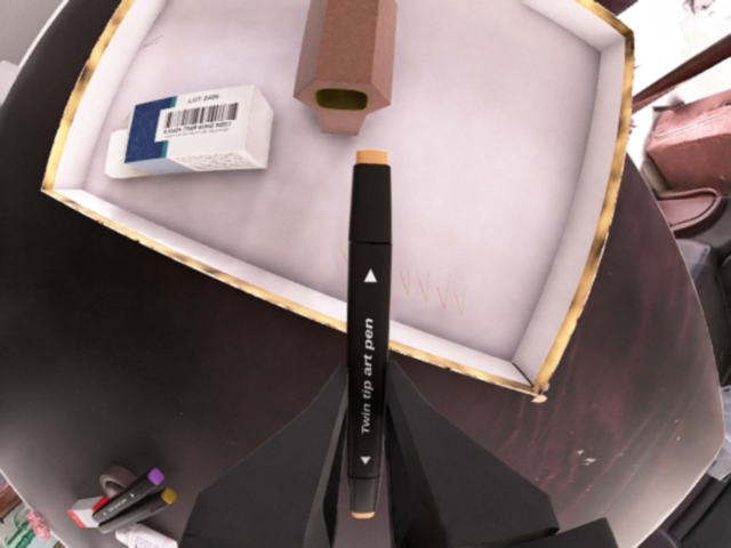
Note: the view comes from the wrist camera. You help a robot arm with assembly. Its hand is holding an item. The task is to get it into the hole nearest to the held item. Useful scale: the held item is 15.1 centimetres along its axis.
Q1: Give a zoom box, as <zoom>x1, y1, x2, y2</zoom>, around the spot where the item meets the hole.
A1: <zoom>190, 10, 560, 380</zoom>
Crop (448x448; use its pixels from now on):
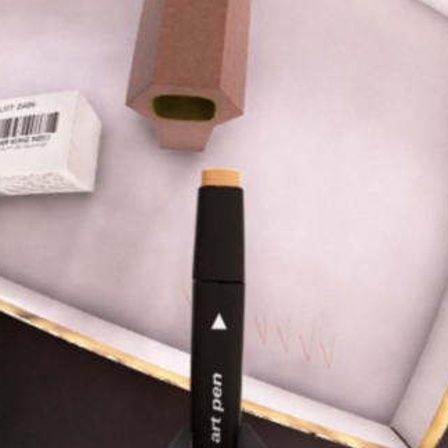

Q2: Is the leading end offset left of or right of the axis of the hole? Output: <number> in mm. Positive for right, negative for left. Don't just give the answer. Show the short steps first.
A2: Leading end at (220, 172), hole at (184, 108)
Gap along the axis ≈ 24.7 mm
Pushed straight in, it lands at (227, 92)
Its miss has a component of 41.0 px right
Scale that way ≈ 3.31 px/mm
Offset = 41.0 / 3.31 = 12.4 mm
=> 12.4

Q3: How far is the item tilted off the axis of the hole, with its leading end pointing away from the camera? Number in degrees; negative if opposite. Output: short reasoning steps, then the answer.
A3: Leading end at (220, 172)
50 mm back along its center line: (216, 353)
If it were straight, that would be at (206, 353)
The difference has a component of 0.2 px away from the camera
At about 0.79 px/mm, that's 0.2 / 0.79 = 0.3 mm
Its rear end leans asin(0.3 / 50) = 0° that way
=> 0

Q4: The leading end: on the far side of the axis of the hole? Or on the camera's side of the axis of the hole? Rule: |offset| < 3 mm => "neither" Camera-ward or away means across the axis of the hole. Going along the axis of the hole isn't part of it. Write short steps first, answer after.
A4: Leading end at (220, 172), hole at (184, 108)
Gap along the axis ≈ 24.7 mm
Pushed straight in, it lands at (227, 92)
Its miss has a component of 19.6 px towards the camera
Scale that way ≈ 1.35 px/mm
Offset = 19.6 / 1.35 = 14.5 mm
=> Camera's side
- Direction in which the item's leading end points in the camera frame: [0.02, -0.99, -0.13]
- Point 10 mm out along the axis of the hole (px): (181, 136)
